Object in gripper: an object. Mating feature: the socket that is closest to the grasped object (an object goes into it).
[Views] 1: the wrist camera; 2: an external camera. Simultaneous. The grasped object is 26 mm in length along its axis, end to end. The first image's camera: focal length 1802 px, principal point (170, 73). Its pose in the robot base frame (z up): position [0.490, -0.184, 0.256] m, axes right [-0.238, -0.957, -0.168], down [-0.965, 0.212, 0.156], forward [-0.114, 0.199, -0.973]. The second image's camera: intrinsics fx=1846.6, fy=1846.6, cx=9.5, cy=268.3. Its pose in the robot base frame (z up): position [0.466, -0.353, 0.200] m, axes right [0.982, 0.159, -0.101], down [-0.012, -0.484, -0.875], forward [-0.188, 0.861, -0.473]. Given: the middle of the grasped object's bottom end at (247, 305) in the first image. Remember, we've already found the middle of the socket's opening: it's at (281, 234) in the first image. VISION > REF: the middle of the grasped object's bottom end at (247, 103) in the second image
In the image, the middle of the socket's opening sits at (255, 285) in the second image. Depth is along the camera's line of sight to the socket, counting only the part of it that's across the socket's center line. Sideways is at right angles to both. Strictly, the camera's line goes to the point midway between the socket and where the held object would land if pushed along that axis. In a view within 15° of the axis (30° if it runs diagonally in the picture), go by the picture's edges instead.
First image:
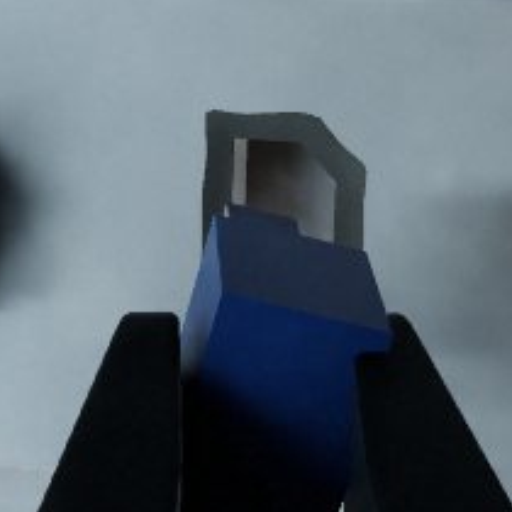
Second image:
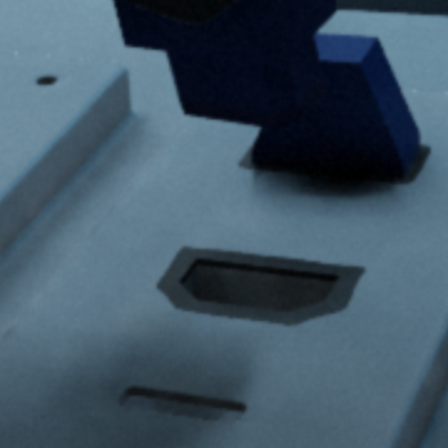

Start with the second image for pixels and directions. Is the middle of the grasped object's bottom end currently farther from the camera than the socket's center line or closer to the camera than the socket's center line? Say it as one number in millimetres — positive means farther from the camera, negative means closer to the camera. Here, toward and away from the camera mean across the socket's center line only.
0
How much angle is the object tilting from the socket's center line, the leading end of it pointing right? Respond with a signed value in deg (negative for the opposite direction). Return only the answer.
8
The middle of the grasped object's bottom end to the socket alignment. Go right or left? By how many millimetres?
0 mm
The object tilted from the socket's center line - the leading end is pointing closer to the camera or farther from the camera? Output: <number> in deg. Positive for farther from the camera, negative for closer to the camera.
7
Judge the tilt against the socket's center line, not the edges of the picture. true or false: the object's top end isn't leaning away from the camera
true
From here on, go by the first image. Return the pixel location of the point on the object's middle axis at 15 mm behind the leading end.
(255, 381)
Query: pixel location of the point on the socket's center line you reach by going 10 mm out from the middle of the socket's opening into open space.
(269, 261)
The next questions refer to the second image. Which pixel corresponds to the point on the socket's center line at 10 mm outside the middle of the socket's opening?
(251, 212)
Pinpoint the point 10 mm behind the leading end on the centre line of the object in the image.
(231, 28)
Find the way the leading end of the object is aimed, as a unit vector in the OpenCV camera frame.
[0.25, 0.79, 0.56]
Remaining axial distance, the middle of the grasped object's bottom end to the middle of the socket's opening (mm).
24 mm
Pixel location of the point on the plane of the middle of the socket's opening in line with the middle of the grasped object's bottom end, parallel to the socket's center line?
(255, 285)
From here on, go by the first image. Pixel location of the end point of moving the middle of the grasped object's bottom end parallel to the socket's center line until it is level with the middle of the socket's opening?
(279, 234)
